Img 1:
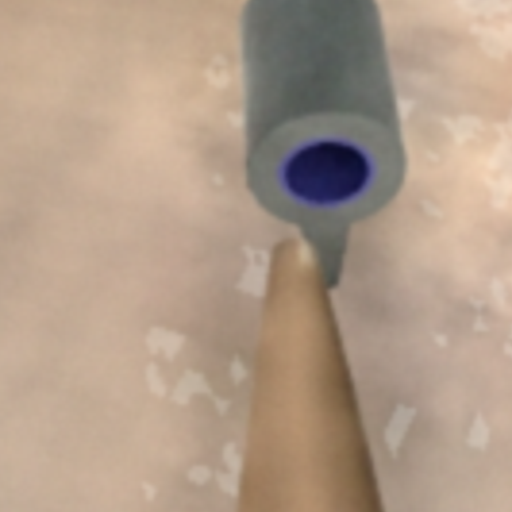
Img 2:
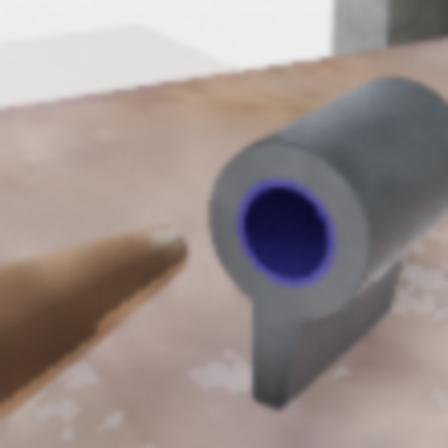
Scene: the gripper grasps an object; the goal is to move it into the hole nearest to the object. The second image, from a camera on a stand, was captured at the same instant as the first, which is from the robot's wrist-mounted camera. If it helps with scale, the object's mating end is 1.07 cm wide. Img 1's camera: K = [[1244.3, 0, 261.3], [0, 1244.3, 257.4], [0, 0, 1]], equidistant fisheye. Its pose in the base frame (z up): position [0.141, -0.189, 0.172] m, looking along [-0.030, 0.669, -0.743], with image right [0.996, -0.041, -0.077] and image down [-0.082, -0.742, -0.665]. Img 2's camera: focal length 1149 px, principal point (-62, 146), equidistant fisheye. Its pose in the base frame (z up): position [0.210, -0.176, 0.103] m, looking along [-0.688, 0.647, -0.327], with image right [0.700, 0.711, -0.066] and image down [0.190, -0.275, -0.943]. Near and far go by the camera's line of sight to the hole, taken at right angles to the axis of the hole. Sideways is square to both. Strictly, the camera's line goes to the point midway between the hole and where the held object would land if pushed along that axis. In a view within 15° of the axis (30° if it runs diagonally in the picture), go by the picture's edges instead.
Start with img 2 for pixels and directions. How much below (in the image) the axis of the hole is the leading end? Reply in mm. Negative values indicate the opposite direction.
-6.1
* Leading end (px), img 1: (293, 248)
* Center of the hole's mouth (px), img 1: (327, 173)
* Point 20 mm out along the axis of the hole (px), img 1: (338, 274)
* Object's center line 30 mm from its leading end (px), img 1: (304, 425)
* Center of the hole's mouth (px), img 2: (285, 233)
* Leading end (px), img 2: (172, 246)
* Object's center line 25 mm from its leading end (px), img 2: (30, 320)
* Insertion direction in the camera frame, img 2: [0.71, -0.27, 0.65]
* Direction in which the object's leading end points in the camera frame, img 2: [0.72, -0.24, 0.65]
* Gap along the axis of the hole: 17.2 mm
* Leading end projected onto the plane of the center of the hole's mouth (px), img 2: (247, 201)
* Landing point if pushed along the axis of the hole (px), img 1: (286, 161)

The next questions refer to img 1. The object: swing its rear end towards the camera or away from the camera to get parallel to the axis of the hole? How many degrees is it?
Away, 2°

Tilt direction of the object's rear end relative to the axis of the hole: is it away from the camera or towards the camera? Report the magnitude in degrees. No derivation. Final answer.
Towards, 2°
